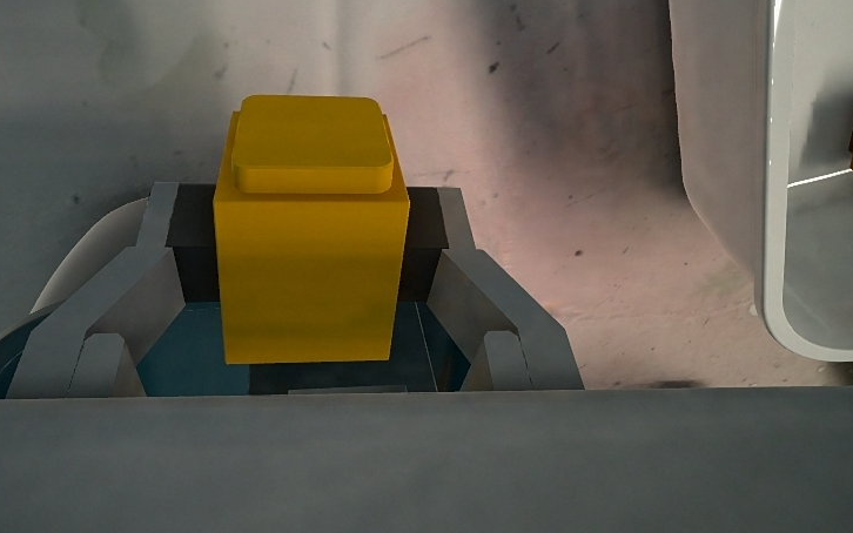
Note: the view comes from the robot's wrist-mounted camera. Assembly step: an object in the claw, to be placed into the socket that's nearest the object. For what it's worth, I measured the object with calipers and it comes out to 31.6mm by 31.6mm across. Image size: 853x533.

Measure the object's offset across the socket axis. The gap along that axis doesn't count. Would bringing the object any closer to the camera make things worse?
No
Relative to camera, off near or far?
Far
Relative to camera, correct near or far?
Near
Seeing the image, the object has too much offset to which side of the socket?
The left
